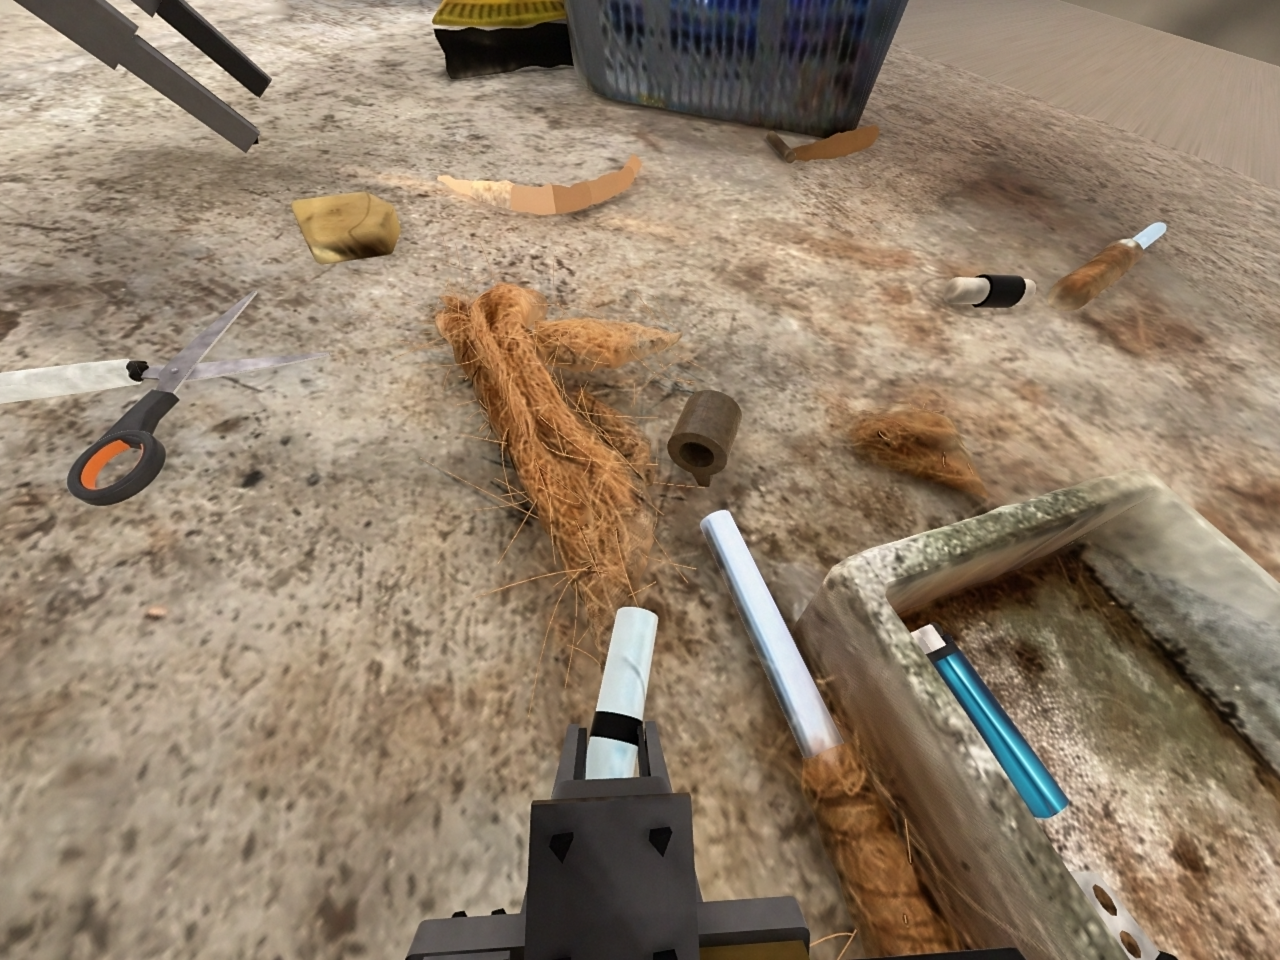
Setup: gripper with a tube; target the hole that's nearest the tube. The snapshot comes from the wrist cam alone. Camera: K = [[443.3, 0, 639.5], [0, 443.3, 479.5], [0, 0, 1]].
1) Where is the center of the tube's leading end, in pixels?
[637, 614]
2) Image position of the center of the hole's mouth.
[696, 455]
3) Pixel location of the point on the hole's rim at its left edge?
[679, 448]
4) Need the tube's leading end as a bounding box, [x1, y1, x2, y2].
[617, 606, 658, 622]
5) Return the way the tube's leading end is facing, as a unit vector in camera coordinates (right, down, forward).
[0.18, -0.79, 0.58]
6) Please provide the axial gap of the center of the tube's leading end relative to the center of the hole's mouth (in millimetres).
100.1
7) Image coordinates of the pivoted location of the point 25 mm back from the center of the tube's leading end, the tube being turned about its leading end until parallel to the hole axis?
[616, 669]
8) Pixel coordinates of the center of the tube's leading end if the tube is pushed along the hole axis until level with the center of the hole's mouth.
[699, 456]
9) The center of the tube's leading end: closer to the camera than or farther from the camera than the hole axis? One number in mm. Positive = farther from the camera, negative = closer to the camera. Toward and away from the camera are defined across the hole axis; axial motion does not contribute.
0.0
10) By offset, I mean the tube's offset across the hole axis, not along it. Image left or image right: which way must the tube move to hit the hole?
Image left
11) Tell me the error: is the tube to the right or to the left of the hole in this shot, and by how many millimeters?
To the right, 2.0 millimeters
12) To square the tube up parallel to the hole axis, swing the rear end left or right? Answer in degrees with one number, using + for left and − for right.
+11
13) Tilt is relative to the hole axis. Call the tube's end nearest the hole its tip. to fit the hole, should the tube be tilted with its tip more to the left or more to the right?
right
